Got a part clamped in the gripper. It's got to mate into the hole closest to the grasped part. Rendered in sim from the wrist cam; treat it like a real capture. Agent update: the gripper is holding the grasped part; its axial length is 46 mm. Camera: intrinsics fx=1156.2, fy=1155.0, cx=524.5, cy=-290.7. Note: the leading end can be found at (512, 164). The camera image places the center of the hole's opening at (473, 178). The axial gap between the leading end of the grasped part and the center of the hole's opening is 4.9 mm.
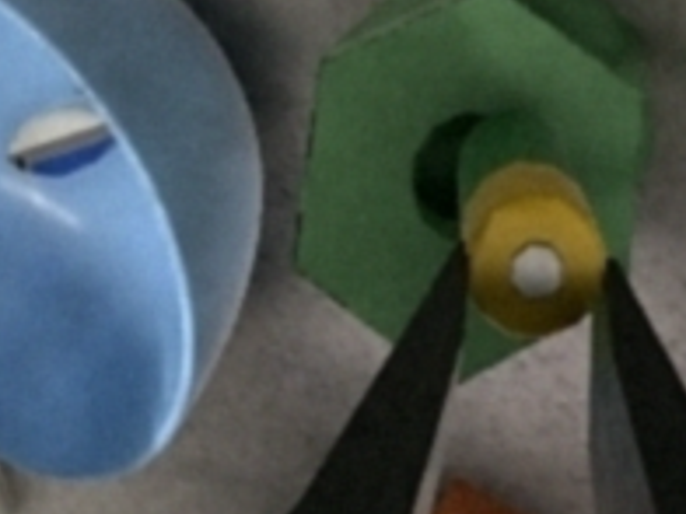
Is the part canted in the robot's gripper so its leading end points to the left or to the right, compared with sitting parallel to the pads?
Left
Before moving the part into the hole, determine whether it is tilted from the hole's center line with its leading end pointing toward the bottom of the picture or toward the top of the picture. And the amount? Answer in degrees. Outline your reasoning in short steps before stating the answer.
Leading end at (512, 164)
30 mm back along its center line: (526, 227)
If it were straight, that would be at (539, 201)
The difference has a component of 25.1 px toward the bottom of the picture
At about 8.32 px/mm, that's 25.1 / 8.32 = 3.0 mm
Its back end leans asin(3.0 / 30) = 6° that way, so its leading end points toward the top of the picture
=> Up, 6°
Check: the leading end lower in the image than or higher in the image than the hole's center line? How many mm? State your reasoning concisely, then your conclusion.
Leading end at (512, 164), hole at (473, 178)
Gap along the axis ≈ 4.9 mm
Pushed straight in, it lands at (508, 159)
Its miss has a component of 18.4 px toward the top of the picture
Scale that way ≈ 6.74 px/mm
Offset = 18.4 / 6.74 = 2.7 mm
=> Higher, 2.7 mm
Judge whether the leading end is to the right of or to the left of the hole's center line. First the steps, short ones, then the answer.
Leading end at (512, 164), hole at (473, 178)
Gap along the axis ≈ 4.9 mm
Pushed straight in, it lands at (508, 159)
Its miss has a component of 34.9 px to the right
Scale that way ≈ 6.32 px/mm
Offset = 34.9 / 6.32 = 5.5 mm
=> Right
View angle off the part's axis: 15°
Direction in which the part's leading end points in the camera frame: [-0.07, 0.12, 0.99]
